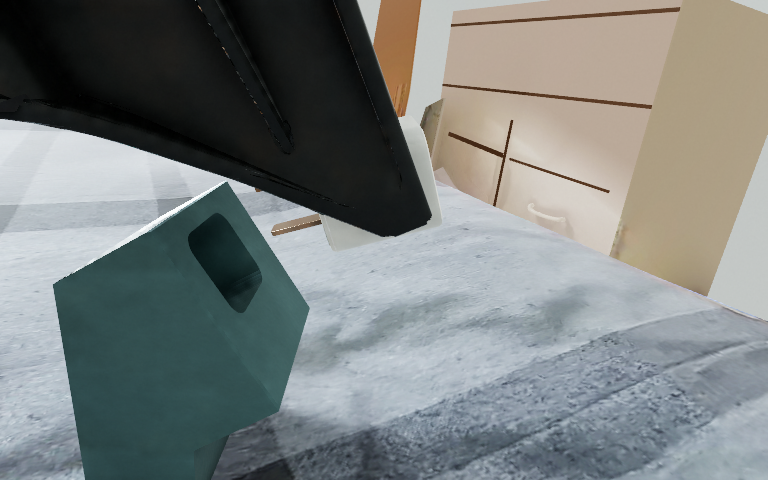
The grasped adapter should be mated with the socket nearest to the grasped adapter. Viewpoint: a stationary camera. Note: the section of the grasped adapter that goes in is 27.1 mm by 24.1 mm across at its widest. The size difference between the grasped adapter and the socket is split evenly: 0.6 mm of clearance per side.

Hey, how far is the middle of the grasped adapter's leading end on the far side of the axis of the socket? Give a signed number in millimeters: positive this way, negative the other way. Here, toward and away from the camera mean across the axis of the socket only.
-2.7
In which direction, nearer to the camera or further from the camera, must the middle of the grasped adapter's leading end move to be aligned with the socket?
Further
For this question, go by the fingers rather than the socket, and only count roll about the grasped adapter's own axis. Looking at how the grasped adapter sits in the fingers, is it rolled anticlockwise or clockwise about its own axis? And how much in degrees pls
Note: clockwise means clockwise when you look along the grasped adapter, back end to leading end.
1 degree clockwise
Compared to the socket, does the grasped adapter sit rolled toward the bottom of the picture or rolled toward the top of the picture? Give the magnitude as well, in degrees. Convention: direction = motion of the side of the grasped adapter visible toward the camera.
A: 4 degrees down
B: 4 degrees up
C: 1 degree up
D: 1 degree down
A
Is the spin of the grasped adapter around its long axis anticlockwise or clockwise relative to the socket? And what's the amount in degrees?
4 degrees anticlockwise
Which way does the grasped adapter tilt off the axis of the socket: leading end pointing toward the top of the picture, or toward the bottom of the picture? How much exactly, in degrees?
13 degrees up
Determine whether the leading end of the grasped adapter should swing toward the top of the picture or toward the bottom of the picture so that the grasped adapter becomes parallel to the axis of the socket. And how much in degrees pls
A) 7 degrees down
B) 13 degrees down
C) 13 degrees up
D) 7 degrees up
B
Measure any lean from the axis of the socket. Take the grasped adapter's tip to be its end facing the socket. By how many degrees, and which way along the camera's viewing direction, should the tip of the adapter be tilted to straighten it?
4° away from the camera
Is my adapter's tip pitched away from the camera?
No.
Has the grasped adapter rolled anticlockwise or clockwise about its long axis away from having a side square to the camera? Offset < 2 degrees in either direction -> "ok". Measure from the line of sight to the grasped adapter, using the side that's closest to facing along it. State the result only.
Anticlockwise
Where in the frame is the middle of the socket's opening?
(229, 260)
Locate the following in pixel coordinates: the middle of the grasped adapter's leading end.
(264, 209)
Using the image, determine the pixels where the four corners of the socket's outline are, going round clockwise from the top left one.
(182, 239), (219, 208), (265, 276), (240, 319)
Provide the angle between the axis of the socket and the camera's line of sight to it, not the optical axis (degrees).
64
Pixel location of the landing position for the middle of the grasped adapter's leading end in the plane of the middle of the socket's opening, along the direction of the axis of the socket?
(210, 238)
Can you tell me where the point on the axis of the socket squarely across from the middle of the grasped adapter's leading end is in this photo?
(281, 232)
